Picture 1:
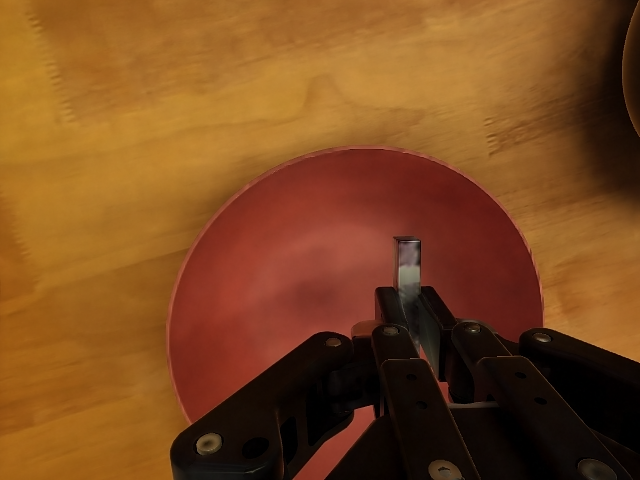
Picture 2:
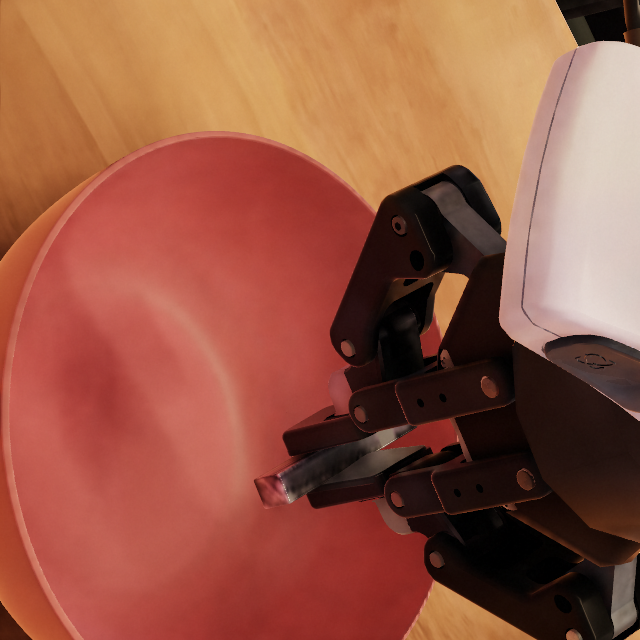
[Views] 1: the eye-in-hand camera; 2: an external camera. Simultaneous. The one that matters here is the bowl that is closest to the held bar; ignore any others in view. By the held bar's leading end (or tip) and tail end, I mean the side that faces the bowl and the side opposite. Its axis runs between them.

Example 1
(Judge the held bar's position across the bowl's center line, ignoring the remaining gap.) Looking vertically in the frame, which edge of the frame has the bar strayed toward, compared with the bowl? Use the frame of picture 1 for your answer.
The top edge
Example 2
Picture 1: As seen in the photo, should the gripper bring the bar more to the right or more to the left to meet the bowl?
It should bring it more to the left.
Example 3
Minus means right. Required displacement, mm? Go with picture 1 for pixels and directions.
16.0 mm
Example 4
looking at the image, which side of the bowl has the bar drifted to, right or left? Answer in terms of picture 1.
right
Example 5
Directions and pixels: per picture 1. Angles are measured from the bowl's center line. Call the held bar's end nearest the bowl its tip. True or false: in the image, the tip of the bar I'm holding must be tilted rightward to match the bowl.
False
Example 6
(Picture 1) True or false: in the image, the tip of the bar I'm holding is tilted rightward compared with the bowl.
True
